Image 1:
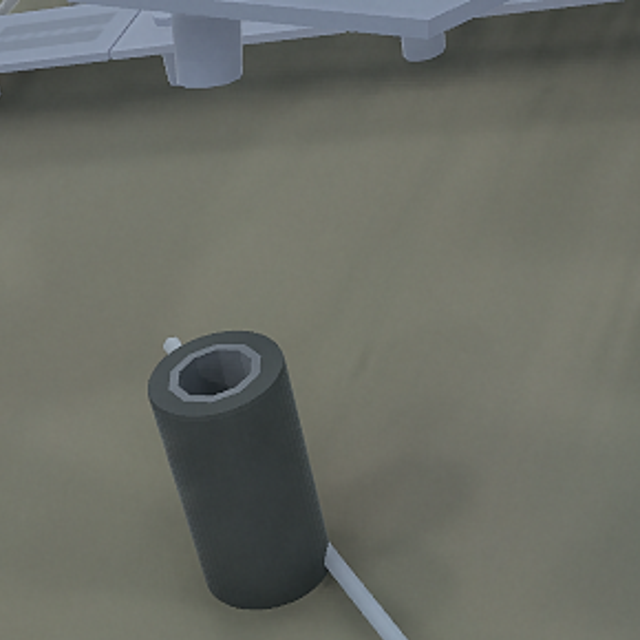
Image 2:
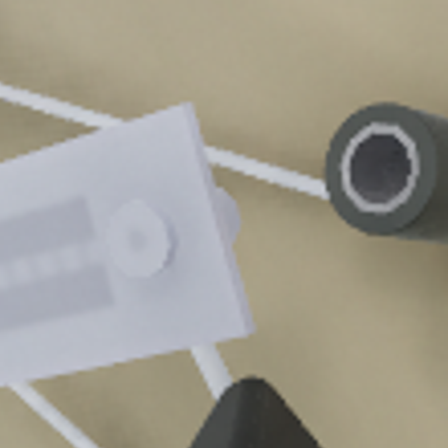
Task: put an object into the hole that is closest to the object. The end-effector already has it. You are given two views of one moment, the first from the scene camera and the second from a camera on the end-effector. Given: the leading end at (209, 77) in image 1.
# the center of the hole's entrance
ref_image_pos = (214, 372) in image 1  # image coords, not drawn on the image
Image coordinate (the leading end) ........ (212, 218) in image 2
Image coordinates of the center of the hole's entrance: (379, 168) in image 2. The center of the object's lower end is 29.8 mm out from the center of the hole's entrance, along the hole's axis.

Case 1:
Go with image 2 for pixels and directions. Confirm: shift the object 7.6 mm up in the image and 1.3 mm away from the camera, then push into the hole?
Not yet. Swing the object's rear end 13° up in the image and 5° away from the camera, pivoting on its leading end. Then make that move, and push it straight in.
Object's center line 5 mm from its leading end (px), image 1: (206, 23)
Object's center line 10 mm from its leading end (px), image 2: (150, 236)
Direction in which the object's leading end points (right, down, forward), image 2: [0.56, -0.10, 0.82]
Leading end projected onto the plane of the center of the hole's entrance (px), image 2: (377, 240)
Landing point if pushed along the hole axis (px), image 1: (272, 333)
